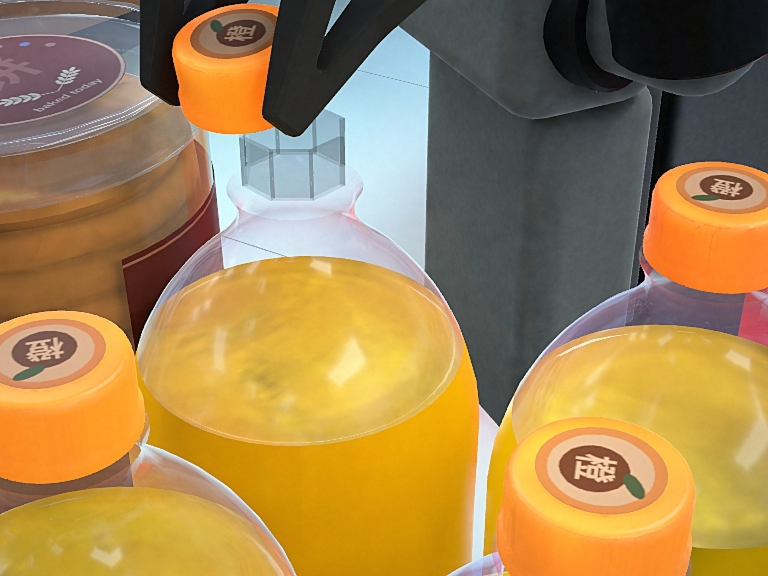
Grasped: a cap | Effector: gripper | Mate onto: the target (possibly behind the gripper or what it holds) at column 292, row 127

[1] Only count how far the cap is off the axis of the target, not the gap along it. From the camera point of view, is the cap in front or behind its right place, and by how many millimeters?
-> Behind, 3.4 mm
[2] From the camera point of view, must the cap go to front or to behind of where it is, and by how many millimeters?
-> To front, 3.4 mm
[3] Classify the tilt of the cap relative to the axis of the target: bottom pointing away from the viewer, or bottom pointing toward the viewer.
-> Away
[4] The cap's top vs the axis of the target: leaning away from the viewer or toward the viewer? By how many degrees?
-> Toward, 8.3 degrees
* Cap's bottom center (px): [248, 94]
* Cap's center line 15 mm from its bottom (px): [237, 38]
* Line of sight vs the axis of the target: 63.6 degrees
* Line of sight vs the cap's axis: 57.2 degrees
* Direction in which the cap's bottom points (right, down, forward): [0.10, 0.74, 0.67]
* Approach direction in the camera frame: [0.00, 0.84, 0.55]
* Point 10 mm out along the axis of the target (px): [291, 88]
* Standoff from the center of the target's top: 7.3 mm
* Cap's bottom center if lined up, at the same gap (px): [291, 99]
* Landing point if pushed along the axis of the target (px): [250, 122]
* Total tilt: 10.6 degrees
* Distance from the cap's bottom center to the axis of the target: 10.5 mm
